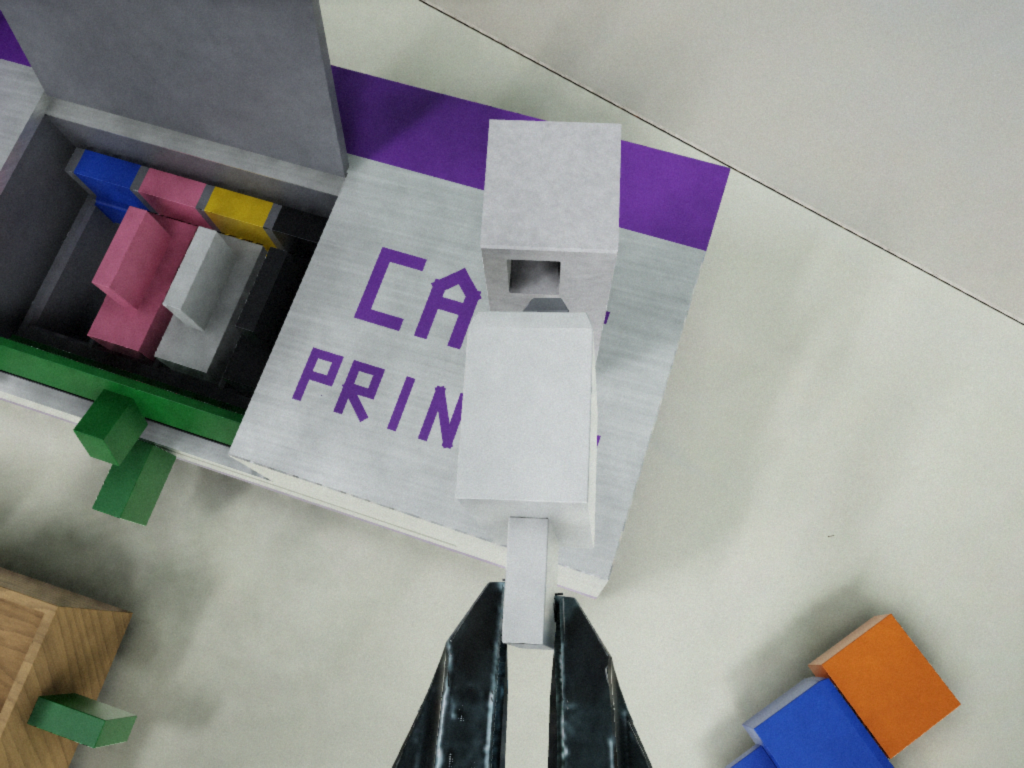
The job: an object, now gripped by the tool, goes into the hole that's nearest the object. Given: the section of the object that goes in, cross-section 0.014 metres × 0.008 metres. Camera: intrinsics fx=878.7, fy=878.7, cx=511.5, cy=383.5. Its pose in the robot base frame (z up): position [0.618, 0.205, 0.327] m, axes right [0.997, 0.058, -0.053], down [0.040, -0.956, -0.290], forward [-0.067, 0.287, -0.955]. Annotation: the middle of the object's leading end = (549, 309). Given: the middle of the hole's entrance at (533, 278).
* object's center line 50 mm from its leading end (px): (536, 590)
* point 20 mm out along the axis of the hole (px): (528, 376)
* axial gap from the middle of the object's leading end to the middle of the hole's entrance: 9.9 mm
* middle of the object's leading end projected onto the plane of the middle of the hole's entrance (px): (551, 259)
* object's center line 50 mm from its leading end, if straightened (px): (535, 591)
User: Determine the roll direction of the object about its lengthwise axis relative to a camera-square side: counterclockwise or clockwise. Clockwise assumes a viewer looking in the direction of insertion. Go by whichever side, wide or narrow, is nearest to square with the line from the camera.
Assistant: counterclockwise
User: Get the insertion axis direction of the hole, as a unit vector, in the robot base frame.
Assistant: [0.00, 1.00, 0.00]
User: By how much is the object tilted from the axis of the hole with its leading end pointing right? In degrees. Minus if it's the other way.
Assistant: -0.1
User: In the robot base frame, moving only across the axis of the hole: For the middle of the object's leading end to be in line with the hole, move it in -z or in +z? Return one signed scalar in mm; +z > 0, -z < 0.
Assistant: -8.7
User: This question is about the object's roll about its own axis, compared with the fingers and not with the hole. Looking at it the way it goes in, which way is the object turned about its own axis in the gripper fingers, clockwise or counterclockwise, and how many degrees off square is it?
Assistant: 5.2° counterclockwise
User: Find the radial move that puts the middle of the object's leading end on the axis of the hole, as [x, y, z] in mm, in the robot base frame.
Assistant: [-3.5, 0.0, -8.7]
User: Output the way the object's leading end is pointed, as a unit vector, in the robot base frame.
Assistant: [0.00, 1.00, -0.02]
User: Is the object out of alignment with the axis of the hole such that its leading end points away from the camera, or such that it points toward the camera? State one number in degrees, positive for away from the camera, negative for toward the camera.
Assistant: 1.2
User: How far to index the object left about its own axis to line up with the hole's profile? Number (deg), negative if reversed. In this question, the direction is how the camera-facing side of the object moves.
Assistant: -4.5
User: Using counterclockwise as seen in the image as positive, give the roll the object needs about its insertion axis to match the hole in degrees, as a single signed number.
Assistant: -4.5
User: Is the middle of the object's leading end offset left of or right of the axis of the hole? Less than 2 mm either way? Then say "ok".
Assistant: right
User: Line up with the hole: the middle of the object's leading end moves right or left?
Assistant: left
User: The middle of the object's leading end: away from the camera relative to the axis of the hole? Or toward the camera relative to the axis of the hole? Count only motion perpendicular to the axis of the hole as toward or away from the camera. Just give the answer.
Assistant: toward
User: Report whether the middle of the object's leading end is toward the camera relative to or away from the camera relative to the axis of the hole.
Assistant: toward
